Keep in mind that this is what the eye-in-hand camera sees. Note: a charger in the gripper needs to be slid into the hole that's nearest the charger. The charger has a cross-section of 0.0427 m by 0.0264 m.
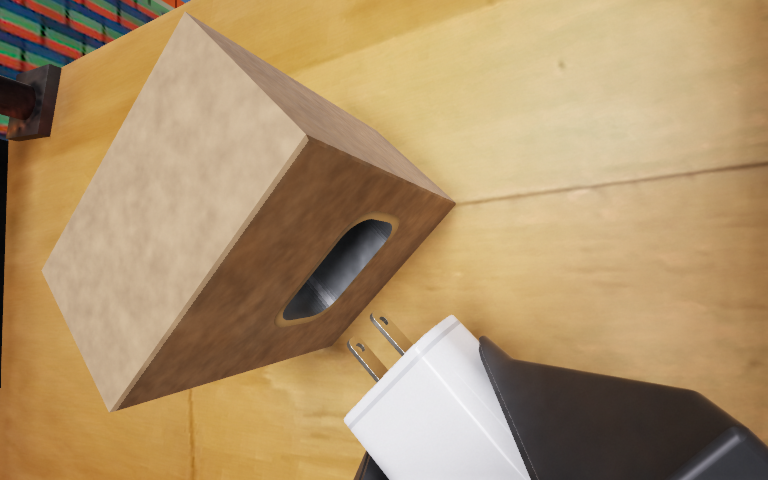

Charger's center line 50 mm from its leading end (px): (483, 466)
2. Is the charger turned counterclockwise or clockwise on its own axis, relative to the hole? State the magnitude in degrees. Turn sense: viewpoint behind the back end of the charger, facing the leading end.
Counterclockwise, 9°
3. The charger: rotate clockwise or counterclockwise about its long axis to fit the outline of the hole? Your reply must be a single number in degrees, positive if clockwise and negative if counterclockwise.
9
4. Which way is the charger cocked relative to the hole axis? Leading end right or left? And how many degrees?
Left, 1°
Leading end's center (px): (362, 325)
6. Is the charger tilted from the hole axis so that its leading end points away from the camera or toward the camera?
Toward
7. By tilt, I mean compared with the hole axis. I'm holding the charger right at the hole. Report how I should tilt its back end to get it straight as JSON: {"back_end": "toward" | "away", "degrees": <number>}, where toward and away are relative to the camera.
{"back_end": "toward", "degrees": 4}
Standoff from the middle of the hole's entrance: 18 mm
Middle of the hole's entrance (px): (339, 271)
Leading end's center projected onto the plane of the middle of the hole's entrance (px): (326, 282)
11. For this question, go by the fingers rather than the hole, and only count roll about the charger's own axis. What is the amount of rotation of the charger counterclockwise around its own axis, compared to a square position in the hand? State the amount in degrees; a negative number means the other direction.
16
